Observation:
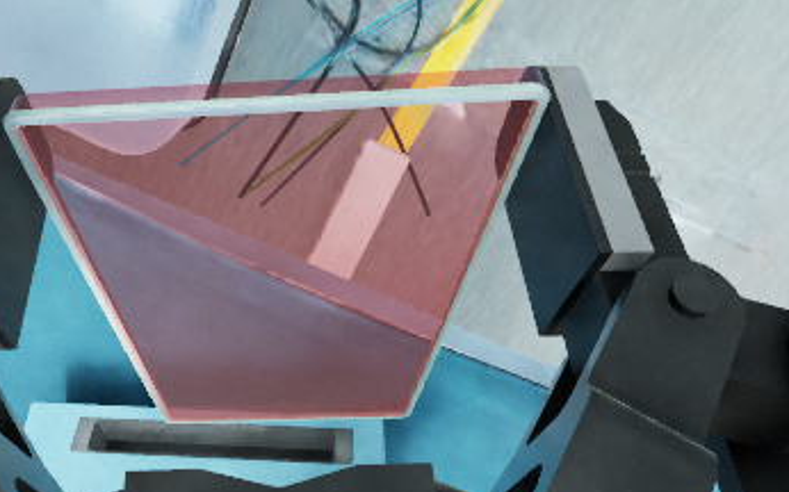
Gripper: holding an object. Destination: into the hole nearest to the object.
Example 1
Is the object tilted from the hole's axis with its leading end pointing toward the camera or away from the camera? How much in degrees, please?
Away, 3°
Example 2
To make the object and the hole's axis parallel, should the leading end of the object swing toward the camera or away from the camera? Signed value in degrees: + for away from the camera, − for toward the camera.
-3
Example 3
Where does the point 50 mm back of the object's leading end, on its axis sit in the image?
(284, 334)
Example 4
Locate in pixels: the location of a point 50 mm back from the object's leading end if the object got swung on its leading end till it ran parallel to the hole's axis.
(287, 325)
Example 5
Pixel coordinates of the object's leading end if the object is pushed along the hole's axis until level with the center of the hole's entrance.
(288, 431)
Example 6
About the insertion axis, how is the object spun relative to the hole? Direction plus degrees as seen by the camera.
CCW 4°
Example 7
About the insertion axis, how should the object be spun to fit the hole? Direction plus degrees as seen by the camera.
CW 4°
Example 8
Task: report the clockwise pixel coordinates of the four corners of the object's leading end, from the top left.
(169, 407), (405, 400), (408, 419), (168, 425)
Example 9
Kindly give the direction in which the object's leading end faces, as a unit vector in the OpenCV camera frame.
[0.02, 0.55, 0.84]
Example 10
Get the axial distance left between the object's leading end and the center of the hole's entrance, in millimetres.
13.9 mm
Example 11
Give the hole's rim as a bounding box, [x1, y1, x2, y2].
[86, 419, 336, 462]
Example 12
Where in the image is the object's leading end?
(288, 413)
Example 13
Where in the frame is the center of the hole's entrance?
(212, 440)
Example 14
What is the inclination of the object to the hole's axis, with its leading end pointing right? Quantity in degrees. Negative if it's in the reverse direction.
1
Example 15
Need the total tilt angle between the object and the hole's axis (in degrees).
3°
